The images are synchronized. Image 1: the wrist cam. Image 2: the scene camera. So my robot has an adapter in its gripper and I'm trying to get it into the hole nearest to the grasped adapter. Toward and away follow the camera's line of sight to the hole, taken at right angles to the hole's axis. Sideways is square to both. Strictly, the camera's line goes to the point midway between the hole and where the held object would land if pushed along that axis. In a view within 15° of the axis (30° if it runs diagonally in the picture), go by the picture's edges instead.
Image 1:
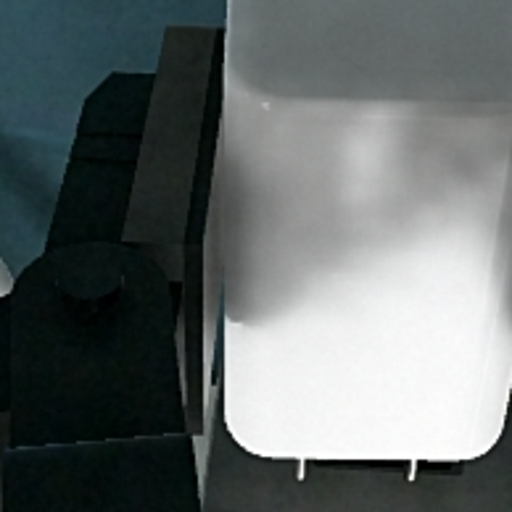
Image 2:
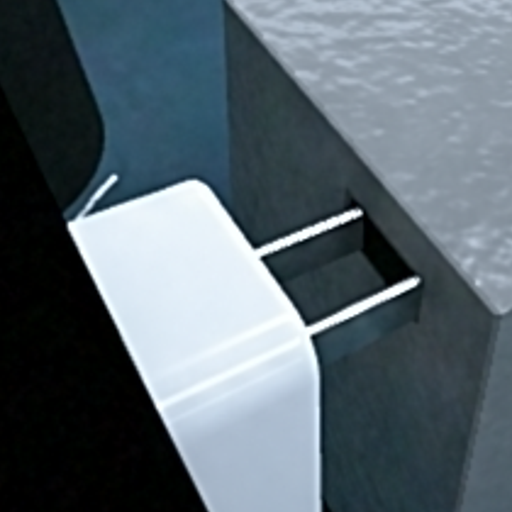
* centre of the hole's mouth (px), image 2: (381, 254)
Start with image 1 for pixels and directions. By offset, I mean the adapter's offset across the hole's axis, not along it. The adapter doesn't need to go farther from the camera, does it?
Yes, it does.
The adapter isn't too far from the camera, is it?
No, it isn't.
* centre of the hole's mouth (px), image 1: (389, 442)
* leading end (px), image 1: (354, 459)
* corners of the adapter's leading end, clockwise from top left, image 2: (358, 204), (423, 280), (420, 319), (358, 242)
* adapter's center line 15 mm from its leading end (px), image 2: (265, 316)
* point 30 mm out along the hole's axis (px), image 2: (125, 373)
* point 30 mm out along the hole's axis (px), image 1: (403, 273)
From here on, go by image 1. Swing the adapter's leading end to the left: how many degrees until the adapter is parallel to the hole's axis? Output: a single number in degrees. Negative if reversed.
-1
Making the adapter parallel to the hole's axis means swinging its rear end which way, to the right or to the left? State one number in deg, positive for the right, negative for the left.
-1
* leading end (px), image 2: (389, 260)
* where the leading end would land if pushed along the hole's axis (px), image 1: (354, 467)
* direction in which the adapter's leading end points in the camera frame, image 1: [-0.05, 0.74, 0.67]
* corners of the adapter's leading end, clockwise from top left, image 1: (293, 436), (414, 437), (416, 483), (293, 482)
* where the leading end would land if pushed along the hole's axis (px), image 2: (401, 255)
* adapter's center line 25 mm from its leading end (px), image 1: (367, 320)
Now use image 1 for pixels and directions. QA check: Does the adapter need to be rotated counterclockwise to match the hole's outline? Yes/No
No
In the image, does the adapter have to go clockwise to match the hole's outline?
Yes.
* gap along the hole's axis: 2 mm
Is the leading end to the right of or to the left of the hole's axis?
left
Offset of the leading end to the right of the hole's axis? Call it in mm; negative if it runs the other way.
-4
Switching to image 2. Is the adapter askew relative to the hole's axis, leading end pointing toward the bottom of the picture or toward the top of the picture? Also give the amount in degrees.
1 deg down
